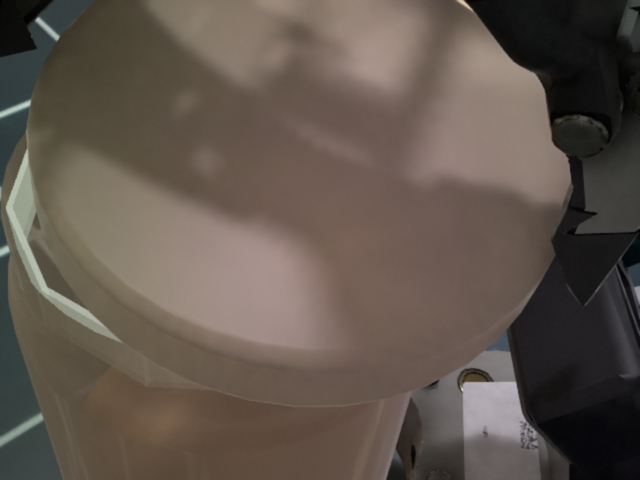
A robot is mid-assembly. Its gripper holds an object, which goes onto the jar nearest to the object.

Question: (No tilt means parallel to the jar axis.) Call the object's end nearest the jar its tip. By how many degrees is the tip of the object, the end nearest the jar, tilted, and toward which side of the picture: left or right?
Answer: 4° to the left
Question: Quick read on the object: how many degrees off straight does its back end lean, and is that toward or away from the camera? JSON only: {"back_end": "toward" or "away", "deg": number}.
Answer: {"back_end": "toward", "deg": 8}
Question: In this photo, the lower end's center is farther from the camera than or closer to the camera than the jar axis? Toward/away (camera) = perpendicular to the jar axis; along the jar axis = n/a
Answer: closer
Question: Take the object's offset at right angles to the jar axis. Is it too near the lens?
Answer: Yes
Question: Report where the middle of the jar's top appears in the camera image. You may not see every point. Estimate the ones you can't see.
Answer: [229, 182]
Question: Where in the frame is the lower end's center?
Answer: [299, 173]
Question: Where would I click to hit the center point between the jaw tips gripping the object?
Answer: [298, 181]
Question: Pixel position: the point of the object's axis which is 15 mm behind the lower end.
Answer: [309, 126]
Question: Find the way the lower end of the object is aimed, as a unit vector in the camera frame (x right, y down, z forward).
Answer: [-0.15, 0.55, 0.82]
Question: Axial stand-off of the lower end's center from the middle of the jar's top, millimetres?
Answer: 15.9 mm
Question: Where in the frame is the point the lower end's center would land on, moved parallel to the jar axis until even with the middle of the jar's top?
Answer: [295, 224]
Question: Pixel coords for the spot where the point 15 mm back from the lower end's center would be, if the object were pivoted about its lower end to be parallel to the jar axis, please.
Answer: [304, 118]
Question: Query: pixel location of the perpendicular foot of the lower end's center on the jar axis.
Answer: [229, 130]
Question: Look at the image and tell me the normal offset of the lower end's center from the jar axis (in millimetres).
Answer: 19.8 mm
